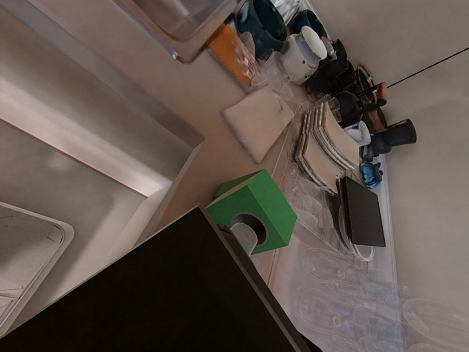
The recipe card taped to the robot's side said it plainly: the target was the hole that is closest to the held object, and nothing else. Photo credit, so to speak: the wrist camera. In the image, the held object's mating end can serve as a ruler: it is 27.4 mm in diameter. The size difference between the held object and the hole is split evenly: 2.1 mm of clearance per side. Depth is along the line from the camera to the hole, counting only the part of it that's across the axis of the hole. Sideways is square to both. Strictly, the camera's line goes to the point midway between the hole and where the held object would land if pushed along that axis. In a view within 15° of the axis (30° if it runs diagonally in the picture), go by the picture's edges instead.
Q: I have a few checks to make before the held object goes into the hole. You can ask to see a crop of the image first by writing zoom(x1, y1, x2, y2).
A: zoom(200, 180, 300, 280)
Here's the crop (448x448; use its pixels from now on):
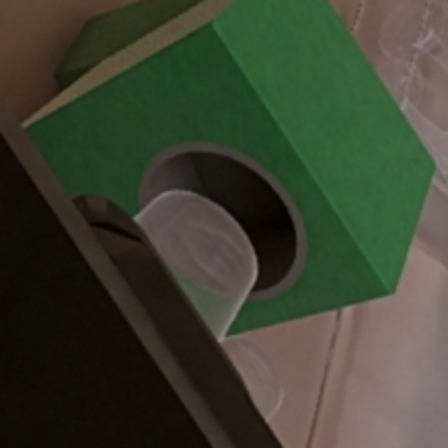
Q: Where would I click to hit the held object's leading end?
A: (203, 240)
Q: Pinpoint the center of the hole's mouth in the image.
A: (218, 223)
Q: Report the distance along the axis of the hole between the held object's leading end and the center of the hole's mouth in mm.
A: 2 mm
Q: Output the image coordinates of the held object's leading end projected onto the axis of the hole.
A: (214, 229)
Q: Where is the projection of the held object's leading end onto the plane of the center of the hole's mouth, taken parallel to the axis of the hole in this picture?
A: (208, 233)
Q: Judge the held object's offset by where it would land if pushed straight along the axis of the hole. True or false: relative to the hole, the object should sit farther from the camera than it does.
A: False
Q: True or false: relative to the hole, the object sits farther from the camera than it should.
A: True
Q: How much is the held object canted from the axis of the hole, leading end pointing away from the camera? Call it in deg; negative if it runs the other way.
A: -9
